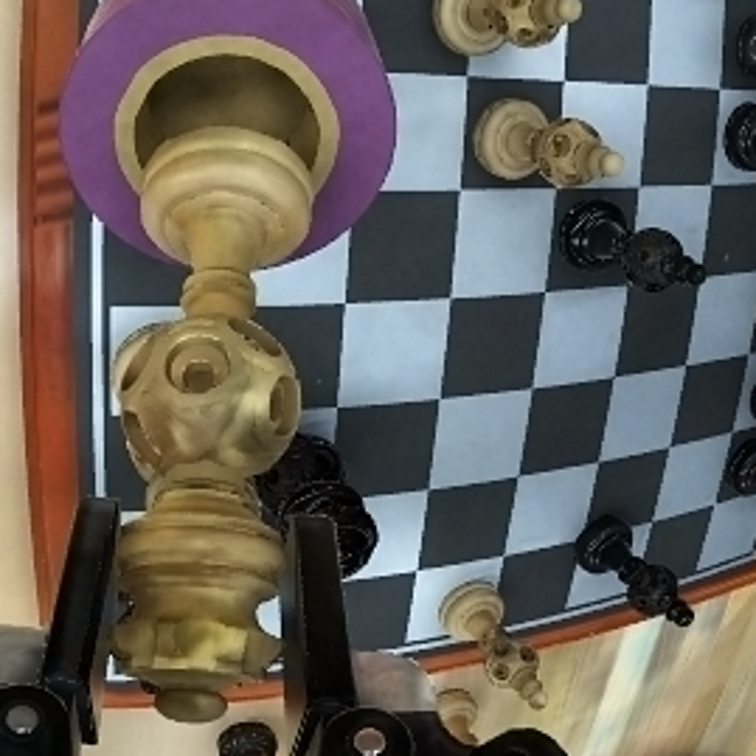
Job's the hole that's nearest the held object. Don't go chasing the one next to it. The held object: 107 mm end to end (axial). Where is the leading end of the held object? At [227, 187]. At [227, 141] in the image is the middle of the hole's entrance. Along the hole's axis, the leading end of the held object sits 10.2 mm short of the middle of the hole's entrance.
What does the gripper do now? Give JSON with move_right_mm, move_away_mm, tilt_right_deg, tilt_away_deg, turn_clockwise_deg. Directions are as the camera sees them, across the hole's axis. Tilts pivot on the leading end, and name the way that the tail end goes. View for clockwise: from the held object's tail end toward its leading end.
{"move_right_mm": -0.4, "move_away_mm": -5.5, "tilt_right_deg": 1, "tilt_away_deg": -15, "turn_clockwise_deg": 0}
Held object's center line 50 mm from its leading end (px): [218, 398]
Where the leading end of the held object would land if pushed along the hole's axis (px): [228, 162]
